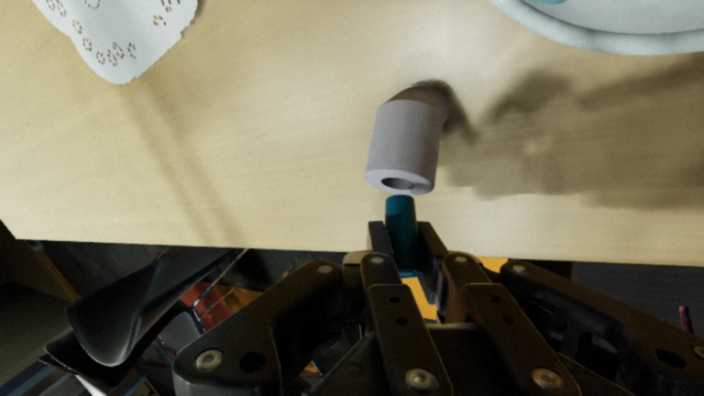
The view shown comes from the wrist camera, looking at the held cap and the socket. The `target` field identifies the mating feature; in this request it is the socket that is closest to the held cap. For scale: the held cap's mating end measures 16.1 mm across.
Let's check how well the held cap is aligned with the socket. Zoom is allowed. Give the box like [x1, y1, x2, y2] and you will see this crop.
[320, 120, 500, 300]
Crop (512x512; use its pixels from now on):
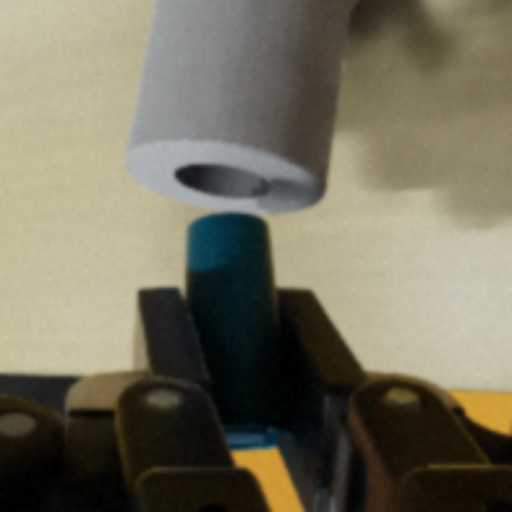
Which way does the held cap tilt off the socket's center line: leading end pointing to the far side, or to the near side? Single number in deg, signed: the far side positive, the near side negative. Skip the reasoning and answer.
8
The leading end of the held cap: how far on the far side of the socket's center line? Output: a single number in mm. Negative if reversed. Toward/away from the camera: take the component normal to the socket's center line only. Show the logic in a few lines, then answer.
Leading end at (227, 228), socket at (222, 181)
Gap along the axis ≈ 9.2 mm
Pushed straight in, it lands at (235, 176)
Its miss has a component of 7.2 px to the near side
Scale that way ≈ 1.88 px/mm
Offset = 7.2 / 1.88 = 3.8 mm
Answer: -3.8
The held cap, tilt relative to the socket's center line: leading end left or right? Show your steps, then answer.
Leading end at (227, 228)
30 mm back along its center line: (234, 405)
If it were straight, that would be at (199, 406)
The difference has a component of 34.4 px right
At about 6.43 px/mm, that's 34.4 / 6.43 = 5.3 mm
Its back end leans asin(5.3 / 30) = 10° that way, so its leading end points left
Answer: Left
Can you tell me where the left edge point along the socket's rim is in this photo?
(173, 174)
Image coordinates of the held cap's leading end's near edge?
(229, 210)
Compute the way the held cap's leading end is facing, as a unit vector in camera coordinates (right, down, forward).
[0.02, -0.92, 0.40]
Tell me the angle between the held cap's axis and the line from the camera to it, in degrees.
67 degrees
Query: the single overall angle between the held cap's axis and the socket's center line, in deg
13 degrees
